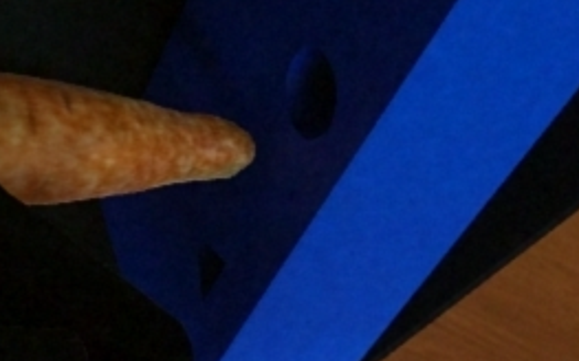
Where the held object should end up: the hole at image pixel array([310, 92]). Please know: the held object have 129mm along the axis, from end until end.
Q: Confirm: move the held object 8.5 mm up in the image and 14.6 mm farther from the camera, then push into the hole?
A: No. That move goes the wrong way. Tilt the held object's rear end 5.8° farther from the camera, pivoting on its leading end. Move the held object 8.5 mm up in the image and 14.6 mm closer to the camera. Then slide it straight in.
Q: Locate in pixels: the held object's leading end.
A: (252,148)
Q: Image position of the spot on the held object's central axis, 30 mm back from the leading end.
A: (77,144)
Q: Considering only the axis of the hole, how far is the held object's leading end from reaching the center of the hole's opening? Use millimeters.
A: 1.4 mm
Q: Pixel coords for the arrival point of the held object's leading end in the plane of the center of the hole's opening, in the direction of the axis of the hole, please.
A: (261,148)
